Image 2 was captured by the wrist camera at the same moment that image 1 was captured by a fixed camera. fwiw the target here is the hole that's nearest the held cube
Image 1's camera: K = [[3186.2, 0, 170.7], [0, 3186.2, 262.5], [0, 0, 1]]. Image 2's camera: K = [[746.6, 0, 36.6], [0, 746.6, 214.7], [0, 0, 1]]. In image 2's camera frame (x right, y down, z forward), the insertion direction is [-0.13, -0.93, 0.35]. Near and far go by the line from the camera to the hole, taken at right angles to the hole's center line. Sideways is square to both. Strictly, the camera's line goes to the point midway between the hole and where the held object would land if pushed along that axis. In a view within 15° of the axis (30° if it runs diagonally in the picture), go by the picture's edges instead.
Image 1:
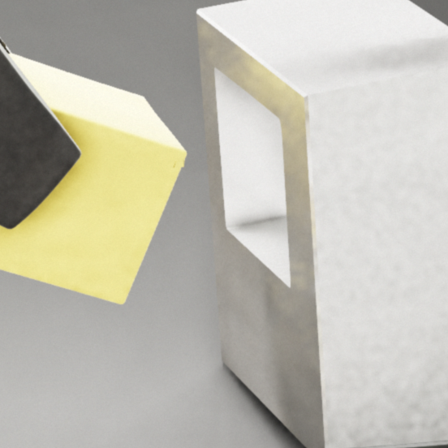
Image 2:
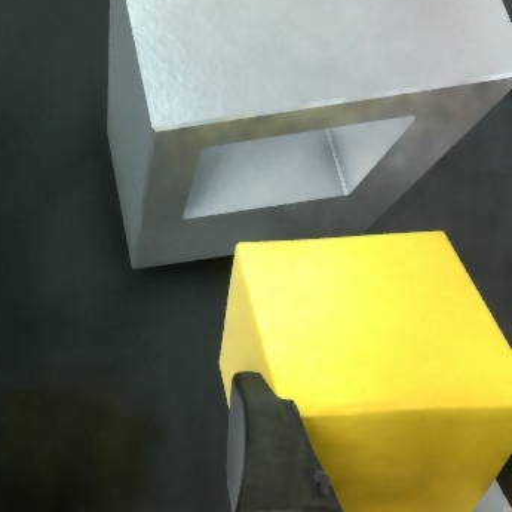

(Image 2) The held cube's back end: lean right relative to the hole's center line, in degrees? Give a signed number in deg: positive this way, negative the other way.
4

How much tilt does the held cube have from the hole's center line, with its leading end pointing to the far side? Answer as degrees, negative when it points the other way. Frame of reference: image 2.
27

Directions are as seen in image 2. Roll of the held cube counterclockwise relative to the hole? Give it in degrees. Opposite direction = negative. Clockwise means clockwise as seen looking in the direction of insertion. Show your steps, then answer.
Across its leading end, its midline runs from [225, 305] to [418, 296]
Matched to the hole, that would run from [225, 307] to [419, 293]
So it's rolled about 2° clockwise
Answer: -2
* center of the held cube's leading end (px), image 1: [136, 199]
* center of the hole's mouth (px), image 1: [252, 175]
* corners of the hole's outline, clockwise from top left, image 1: [213, 65], [280, 119], [291, 289], [225, 228]
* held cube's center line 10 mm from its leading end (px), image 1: [92, 186]
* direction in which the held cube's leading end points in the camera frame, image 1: [0.89, 0.27, 0.37]
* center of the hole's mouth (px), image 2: [285, 173]
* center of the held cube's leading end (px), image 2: [321, 301]
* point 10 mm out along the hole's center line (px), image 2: [298, 221]
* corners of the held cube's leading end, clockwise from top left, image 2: [235, 239], [446, 227], [394, 353], [217, 361]
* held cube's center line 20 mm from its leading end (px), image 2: [355, 394]
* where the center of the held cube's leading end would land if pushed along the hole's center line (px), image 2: [286, 173]
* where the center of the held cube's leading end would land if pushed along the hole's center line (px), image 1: [252, 175]

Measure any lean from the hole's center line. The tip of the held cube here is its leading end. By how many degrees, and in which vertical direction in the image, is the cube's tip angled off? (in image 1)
27° down

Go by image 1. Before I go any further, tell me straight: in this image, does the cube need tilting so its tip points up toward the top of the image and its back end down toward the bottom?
Yes

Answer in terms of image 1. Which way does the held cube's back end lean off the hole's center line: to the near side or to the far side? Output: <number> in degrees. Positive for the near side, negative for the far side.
7

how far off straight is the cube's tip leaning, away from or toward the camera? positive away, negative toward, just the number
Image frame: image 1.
+7°
